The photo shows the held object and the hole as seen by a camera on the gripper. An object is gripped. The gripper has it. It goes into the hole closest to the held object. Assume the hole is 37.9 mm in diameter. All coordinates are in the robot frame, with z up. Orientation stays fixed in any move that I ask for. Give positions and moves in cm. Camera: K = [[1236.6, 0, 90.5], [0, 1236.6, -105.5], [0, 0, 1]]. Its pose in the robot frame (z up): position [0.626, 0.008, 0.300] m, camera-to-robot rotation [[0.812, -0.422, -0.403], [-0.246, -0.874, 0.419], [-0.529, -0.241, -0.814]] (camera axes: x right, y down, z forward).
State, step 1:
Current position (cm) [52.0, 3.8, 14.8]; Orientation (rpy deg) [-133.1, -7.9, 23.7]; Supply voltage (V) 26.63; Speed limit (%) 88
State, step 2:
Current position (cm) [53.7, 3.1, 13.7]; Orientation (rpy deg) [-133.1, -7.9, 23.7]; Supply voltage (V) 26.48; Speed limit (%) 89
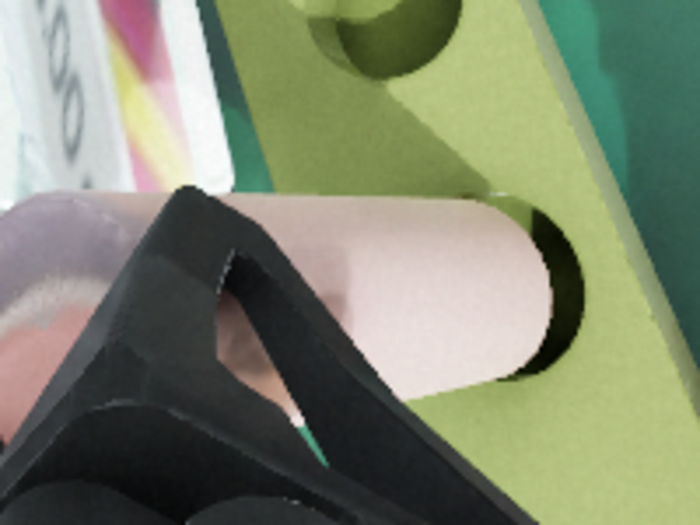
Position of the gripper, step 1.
[52.0, 3.8, 14.8]
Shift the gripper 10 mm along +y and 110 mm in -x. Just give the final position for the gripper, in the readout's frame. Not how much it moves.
[42.7, 4.1, 13.7]
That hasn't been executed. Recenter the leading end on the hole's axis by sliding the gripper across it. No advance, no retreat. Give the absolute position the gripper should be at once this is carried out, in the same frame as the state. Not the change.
[54.0, 3.1, 13.7]
